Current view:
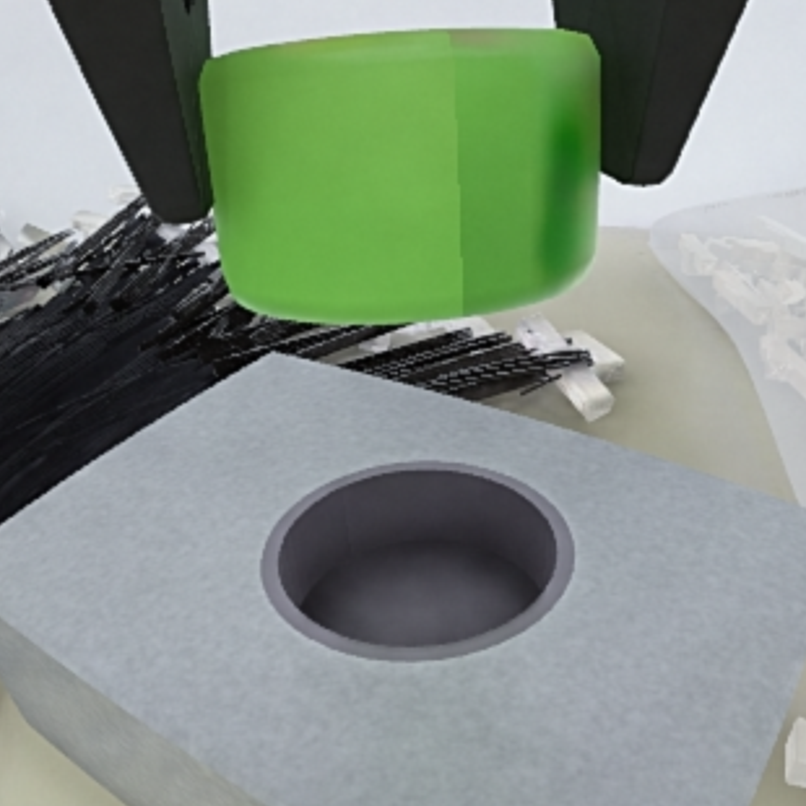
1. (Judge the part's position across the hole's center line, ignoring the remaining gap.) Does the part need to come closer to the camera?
No.

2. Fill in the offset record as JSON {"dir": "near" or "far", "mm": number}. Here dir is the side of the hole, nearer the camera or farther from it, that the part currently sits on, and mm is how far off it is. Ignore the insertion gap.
{"dir": "near", "mm": 6.1}

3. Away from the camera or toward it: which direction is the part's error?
Toward the camera.

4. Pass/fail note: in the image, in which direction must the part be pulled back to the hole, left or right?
Left

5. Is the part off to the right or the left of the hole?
It's off to the right.

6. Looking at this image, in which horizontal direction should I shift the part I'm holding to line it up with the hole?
To the left.

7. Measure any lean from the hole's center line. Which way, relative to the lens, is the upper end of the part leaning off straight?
Away from the lens
